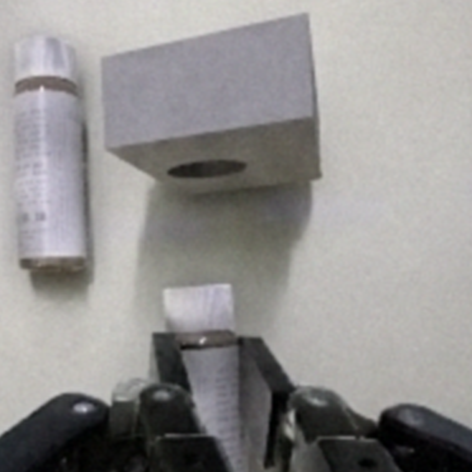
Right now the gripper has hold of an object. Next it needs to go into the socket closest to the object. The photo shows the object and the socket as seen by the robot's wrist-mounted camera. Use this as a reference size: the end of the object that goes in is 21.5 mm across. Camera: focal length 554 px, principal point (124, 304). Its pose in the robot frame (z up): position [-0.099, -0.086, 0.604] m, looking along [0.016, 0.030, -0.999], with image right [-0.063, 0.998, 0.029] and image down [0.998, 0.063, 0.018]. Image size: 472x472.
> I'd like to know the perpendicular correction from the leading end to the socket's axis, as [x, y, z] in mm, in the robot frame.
[-0.4, 3.5, 7.7]
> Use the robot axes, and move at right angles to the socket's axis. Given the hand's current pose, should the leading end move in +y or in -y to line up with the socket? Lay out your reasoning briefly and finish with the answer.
Move right ≈ 4.8 mm, along [-0.11, 0.98, 0.17]
Move away from the camera ≈ -6.9 mm, along [-0.02, 0.17, -0.98]
y: 4.8 × 0.98 + -6.9 × 0.17 = 3.5 mm
So: +y
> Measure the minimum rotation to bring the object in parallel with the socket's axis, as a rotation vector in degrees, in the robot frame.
[0, 2, -1]
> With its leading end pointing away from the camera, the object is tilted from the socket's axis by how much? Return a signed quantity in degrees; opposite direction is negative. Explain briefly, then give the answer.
If it were straight, the object would be seen about 90° from end-on
It's seen about 88° from end-on
Its back end leans 90 - 88 = 2° toward the camera, so its leading end points away from the camera
So: 2
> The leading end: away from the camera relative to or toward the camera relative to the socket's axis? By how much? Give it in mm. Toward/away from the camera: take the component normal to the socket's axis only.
Unclear from this view: somewhere between 1.0 mm away and 16.0 mm away. I'd look again from closer, or from another side.
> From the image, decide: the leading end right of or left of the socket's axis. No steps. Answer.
Left
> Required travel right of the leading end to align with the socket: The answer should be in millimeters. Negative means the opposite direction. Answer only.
4.8
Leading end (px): (196, 287)
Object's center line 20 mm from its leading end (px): (201, 350)
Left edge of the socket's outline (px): (167, 173)
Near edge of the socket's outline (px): (207, 160)
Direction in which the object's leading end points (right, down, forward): [-0.07, -1.00, 0.01]
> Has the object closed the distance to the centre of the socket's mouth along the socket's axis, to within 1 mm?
No
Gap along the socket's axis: 34.8 mm
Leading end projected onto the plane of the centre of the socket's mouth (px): (191, 175)
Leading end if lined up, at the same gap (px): (212, 286)
